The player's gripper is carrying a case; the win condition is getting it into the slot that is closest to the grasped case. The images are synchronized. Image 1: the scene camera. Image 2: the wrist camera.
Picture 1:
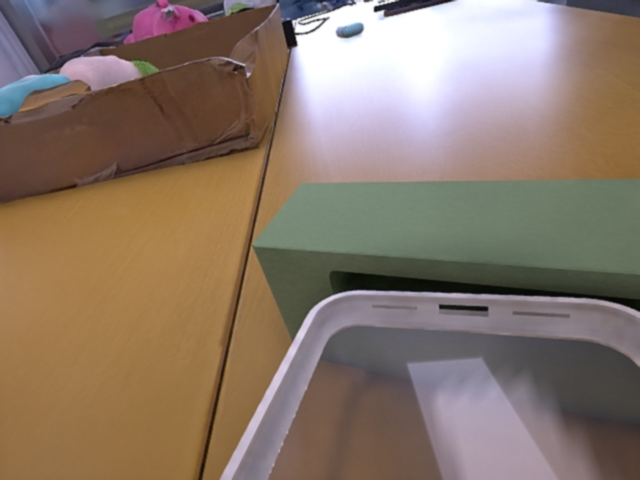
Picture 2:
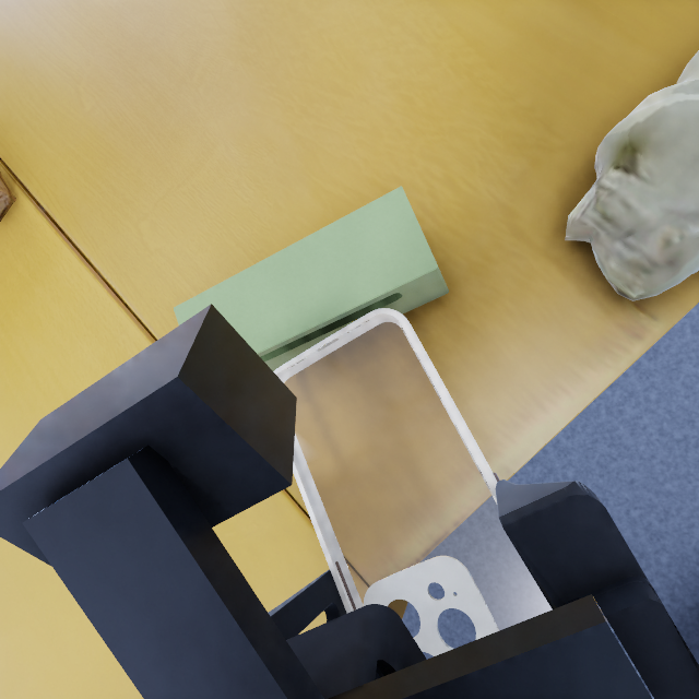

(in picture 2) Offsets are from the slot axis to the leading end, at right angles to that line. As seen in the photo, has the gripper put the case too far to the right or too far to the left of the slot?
It has put it too far to the left.

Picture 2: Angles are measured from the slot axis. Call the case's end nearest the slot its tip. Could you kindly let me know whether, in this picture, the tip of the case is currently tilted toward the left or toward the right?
The tip is tilted toward the left.

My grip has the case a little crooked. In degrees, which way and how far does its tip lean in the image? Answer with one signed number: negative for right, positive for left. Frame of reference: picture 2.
3.3°

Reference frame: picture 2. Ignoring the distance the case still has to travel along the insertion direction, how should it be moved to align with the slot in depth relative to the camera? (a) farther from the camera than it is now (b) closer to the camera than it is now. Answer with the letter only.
a

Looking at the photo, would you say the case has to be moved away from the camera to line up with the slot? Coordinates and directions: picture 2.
Yes

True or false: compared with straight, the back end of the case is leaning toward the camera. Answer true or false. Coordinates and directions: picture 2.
true
